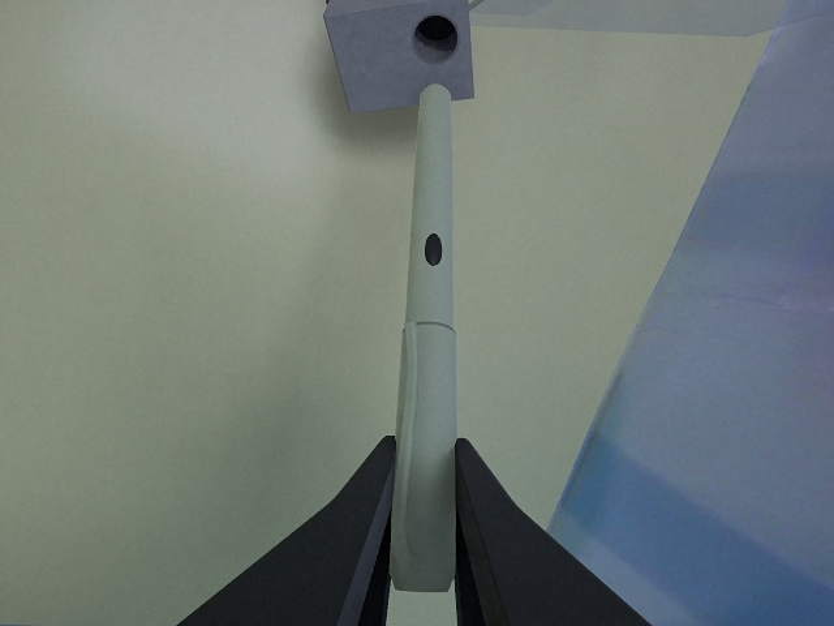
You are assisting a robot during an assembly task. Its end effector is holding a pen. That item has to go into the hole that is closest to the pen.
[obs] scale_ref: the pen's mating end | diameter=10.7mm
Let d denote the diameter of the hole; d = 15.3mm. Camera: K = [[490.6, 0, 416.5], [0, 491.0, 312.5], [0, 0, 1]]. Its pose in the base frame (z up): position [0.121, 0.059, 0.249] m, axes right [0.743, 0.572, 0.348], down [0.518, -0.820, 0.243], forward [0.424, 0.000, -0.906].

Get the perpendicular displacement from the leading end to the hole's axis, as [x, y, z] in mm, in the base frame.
[-4.3, 2.5, 2.8]

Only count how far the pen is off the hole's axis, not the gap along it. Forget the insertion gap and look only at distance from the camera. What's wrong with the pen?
Too far from the camera.

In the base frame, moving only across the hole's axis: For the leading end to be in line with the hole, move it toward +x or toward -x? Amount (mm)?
-x, 4 mm

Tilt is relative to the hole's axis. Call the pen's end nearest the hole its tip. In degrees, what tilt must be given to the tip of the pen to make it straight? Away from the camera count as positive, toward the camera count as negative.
+13°

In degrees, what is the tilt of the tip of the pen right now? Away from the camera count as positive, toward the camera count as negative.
-13°
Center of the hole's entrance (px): [435, 39]
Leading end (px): [435, 94]
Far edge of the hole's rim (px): [434, 62]
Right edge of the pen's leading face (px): [450, 94]
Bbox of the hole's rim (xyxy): [413, 15, 457, 62]
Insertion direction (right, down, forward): [0.04, -0.77, 0.63]
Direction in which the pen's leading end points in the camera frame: [0.04, -0.89, 0.45]
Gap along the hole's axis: 28 mm
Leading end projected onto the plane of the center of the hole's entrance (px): [437, 56]
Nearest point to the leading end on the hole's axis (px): [433, 76]
